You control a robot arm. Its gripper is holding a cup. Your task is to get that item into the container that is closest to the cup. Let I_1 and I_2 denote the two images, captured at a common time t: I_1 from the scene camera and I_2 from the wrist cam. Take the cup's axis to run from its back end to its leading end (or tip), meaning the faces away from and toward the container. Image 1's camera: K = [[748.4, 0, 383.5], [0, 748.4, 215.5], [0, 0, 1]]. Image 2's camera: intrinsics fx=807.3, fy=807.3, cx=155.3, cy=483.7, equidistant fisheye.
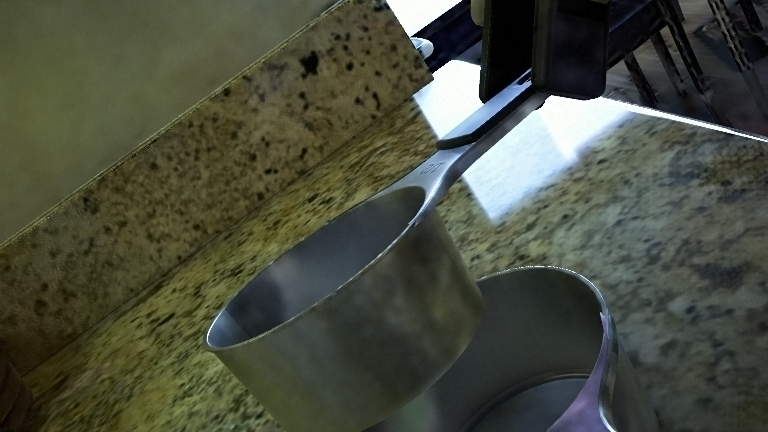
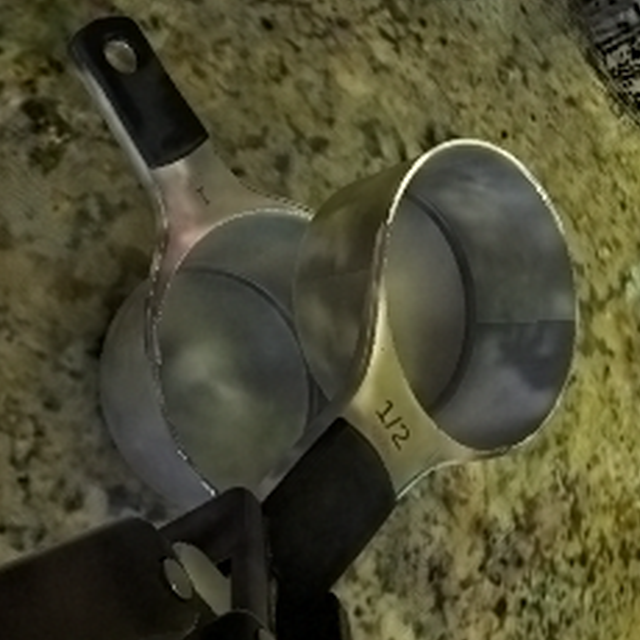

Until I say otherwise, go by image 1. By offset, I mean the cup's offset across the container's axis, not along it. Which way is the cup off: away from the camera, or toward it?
toward
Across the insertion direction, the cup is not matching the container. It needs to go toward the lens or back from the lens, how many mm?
Back from the lens, 4.8 mm.
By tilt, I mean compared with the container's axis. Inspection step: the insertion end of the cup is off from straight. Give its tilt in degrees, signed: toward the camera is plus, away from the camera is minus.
8°
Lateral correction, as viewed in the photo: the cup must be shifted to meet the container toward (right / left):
Right
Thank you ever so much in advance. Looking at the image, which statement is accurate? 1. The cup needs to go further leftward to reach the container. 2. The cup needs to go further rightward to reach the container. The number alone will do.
2
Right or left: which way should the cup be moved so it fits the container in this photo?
right
